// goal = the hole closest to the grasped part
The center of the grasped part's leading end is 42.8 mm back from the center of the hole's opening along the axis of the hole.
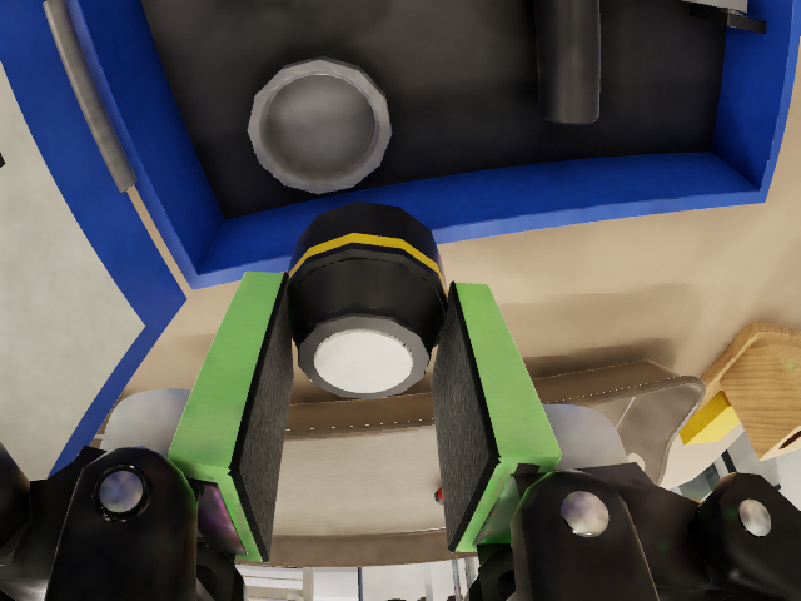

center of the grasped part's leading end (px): (367, 264)
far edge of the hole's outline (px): (311, 182)
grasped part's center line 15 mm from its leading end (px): (364, 318)
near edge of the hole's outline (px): (326, 73)
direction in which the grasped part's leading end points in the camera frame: [-0.04, -0.67, 0.74]
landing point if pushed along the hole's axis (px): (368, 172)

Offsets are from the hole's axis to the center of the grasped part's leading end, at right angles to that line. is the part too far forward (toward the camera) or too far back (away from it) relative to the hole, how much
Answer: too far back, 10.2 mm
